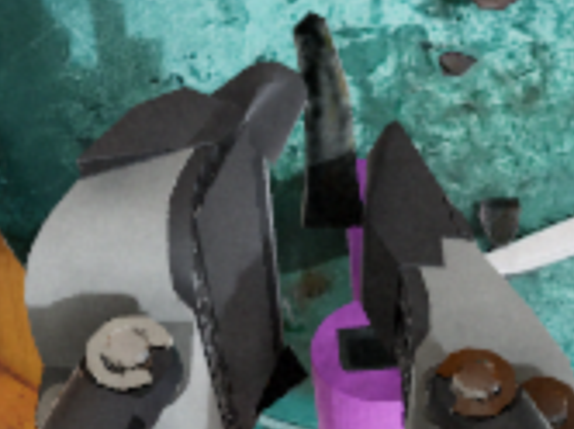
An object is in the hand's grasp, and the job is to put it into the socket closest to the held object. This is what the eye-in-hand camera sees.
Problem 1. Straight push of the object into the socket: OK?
Not yet. Tilt the object's rear end 5.9° away from the camera, pivoting on its leading end. Turn it 2.9° counterclockwise, as seen from its rear end. Shift the object 8.7 mm right and 1.8 mm away from the camera. Then push it straight in.
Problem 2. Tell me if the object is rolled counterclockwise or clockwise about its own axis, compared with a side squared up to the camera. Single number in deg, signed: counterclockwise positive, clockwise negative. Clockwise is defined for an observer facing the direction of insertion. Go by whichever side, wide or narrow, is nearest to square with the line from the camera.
-2.4
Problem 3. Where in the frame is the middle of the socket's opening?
(385, 346)
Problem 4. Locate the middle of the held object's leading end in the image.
(332, 221)
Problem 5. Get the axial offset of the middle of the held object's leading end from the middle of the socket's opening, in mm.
33.1
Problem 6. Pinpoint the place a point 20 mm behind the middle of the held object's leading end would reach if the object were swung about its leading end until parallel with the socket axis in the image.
(326, 120)
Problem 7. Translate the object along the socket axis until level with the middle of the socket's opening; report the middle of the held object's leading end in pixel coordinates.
(341, 354)
